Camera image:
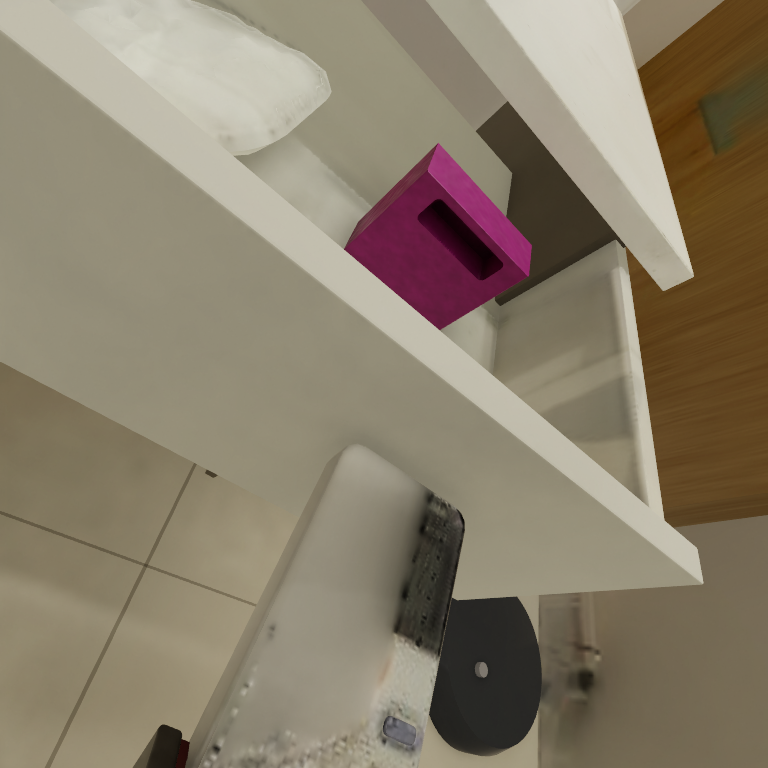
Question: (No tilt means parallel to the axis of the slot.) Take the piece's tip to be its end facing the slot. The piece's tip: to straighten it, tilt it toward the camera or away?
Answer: Toward, by 5°.

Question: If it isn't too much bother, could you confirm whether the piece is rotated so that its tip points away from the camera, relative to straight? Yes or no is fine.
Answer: Yes

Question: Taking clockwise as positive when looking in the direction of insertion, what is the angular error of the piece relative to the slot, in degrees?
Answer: -9°

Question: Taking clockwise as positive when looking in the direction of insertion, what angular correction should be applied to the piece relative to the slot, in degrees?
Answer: 9°

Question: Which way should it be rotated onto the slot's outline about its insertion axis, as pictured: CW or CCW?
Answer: CW

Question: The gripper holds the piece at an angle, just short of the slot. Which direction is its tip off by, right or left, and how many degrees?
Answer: Right, 4 degrees
